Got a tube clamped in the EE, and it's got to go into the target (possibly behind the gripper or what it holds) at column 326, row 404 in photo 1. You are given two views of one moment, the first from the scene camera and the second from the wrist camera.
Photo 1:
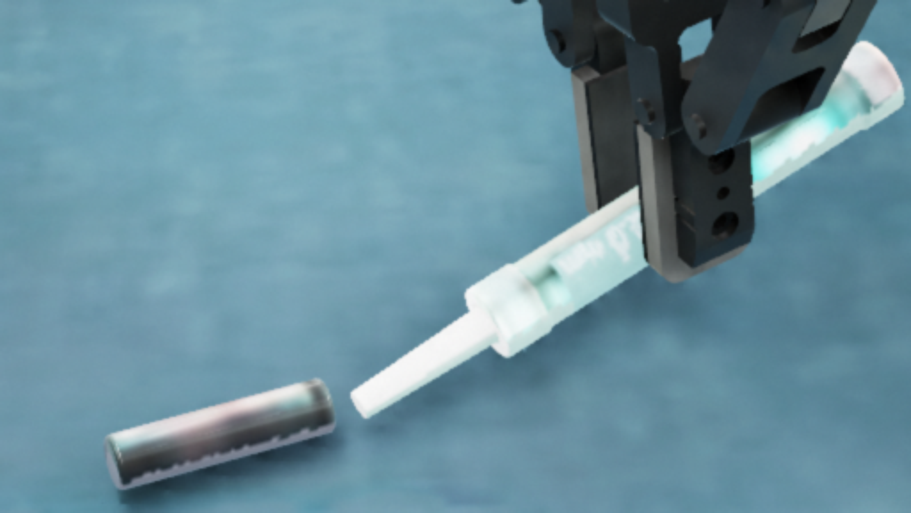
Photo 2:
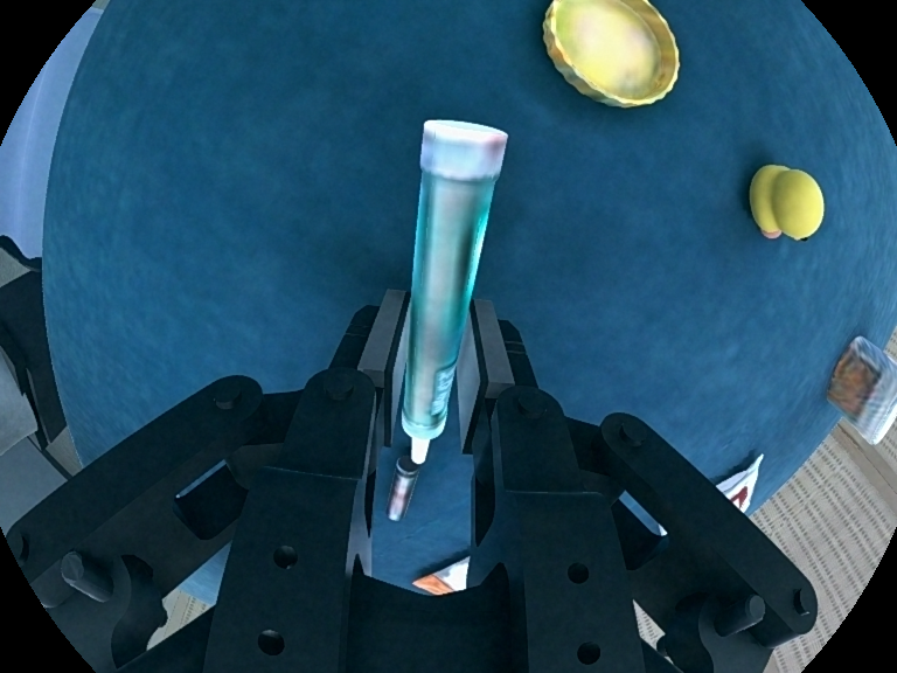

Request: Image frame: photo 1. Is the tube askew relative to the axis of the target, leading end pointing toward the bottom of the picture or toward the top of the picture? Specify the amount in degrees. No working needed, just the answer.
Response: down, 17°
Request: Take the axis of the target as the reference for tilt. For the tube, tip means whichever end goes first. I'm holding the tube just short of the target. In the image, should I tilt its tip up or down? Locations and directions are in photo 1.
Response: Up
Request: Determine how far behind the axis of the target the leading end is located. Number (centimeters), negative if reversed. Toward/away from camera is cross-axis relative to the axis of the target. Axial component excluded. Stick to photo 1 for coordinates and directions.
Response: -0.28
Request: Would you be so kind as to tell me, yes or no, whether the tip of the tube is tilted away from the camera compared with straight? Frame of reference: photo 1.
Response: Yes
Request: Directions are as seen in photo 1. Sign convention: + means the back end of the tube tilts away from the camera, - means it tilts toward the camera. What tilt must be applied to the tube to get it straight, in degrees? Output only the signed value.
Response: +5
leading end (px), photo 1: (358, 405)
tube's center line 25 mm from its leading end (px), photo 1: (463, 339)
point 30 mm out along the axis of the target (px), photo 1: (465, 366)
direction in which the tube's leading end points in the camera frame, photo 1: [-0.82, 0.51, -0.24]
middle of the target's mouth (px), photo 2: (408, 463)
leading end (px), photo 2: (418, 457)
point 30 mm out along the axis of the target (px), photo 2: (421, 416)
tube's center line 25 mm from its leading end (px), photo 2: (422, 429)
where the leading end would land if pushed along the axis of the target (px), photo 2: (416, 465)
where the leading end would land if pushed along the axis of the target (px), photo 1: (332, 412)
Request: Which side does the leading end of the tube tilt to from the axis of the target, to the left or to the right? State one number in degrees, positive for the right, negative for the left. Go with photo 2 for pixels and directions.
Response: 4
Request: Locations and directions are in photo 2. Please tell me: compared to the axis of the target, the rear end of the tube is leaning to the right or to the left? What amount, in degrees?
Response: left, 4°
